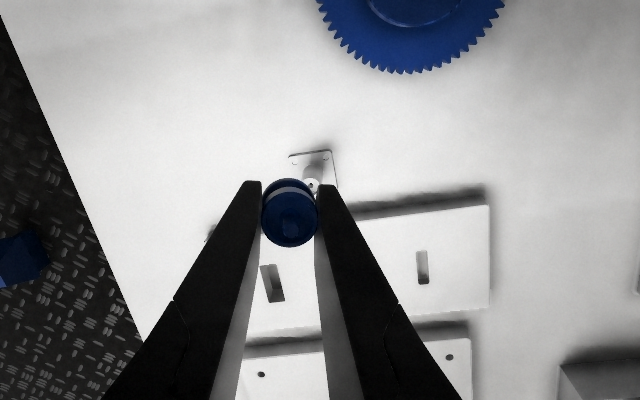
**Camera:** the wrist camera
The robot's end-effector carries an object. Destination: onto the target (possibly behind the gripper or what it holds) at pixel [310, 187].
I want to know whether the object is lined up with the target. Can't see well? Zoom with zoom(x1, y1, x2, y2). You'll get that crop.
zoom(220, 80, 420, 280)
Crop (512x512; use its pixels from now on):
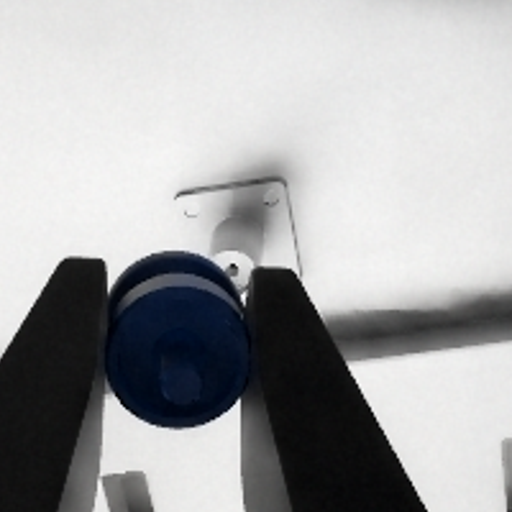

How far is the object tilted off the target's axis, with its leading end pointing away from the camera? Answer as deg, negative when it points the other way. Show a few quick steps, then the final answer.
If it were straight, the object would be seen about 25° from end-on
It's seen about 15° from end-on
Its rear end leans 25 - 15 = 10° nearer to the camera, so its leading end points further from the camera
Answer: 10

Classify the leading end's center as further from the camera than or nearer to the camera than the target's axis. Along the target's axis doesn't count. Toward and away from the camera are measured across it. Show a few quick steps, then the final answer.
Leading end at (174, 318), target at (231, 276)
Gap along the axis ≈ 36.1 mm
Pushed straight on, it lands at (206, 214)
Its miss has a component of 53.5 px nearer to the camera
Scale that way ≈ 6.72 px/mm
Offset = 53.5 / 6.72 = 8.0 mm
Answer: Nearer

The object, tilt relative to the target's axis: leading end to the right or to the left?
Left
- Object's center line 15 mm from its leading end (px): (179, 359)
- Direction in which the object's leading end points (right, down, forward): [-0.11, -0.24, 0.96]
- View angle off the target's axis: 21°
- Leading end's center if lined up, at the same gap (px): (207, 395)
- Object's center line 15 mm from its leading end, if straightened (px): (153, 384)
